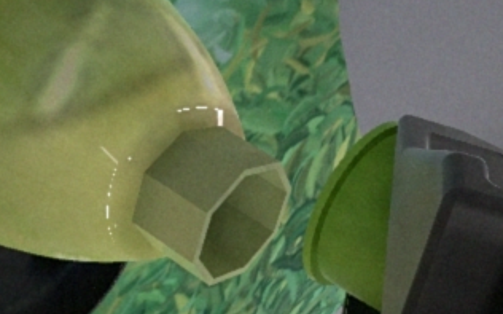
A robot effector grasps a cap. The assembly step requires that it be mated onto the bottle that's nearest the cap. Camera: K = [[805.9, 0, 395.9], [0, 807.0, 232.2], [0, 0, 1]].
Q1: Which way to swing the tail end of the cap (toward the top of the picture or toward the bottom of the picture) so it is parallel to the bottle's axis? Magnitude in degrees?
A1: Down, 1°
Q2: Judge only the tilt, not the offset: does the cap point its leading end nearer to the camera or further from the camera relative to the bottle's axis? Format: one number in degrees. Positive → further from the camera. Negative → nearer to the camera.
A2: 1
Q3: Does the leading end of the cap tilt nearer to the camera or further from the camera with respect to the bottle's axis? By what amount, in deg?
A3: Further, 1°
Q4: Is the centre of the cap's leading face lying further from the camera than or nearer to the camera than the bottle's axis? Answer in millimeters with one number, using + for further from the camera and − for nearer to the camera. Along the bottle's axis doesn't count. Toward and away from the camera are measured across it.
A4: 0.7
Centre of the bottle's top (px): (244, 224)
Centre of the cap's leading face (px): (360, 203)
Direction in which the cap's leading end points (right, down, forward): [-0.81, -0.47, 0.34]
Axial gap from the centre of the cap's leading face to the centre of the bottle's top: 17.3 mm
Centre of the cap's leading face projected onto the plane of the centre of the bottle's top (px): (287, 159)
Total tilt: 1°
